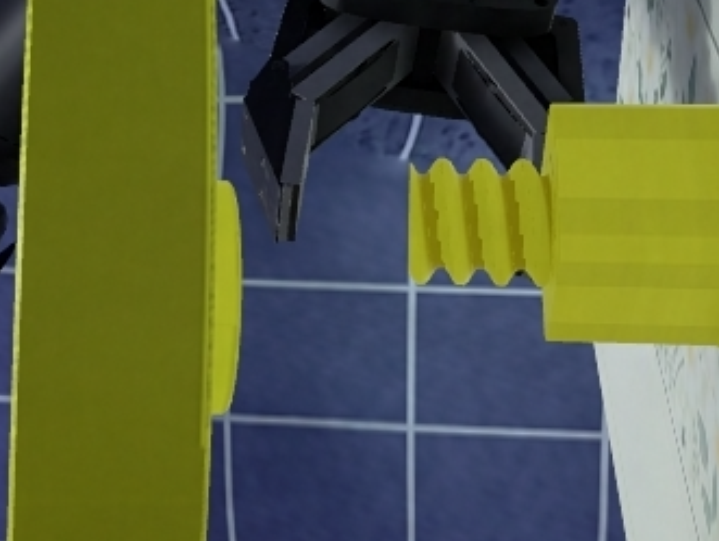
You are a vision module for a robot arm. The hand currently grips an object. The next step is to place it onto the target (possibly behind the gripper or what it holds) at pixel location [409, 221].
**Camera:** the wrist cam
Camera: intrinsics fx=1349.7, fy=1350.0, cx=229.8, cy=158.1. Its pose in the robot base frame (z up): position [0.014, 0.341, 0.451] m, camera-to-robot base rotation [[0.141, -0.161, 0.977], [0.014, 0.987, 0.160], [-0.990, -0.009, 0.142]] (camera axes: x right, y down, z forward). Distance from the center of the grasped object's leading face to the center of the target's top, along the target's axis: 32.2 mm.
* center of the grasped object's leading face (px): (226, 296)
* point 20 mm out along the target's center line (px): (295, 219)
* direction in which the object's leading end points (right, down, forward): [0.99, 0.03, 0.12]
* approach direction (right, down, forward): [0.99, 0.01, -0.14]
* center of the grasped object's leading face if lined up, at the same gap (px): (226, 218)
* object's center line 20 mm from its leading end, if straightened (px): (117, 293)
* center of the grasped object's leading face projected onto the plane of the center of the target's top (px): (409, 300)

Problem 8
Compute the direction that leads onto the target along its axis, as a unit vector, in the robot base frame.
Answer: [0.00, 0.00, -1.00]

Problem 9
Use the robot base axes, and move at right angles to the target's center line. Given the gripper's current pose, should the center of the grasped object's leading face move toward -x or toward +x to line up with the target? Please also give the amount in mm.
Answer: 1.1 mm +x

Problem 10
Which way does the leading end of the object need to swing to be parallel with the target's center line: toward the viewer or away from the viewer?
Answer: toward

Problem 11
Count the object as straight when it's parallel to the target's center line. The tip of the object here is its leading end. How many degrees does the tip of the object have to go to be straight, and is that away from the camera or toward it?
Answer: 15°, toward the camera

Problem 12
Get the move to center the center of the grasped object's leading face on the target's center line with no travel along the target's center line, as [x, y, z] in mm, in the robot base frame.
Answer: [1.1, -13.9, 0.0]
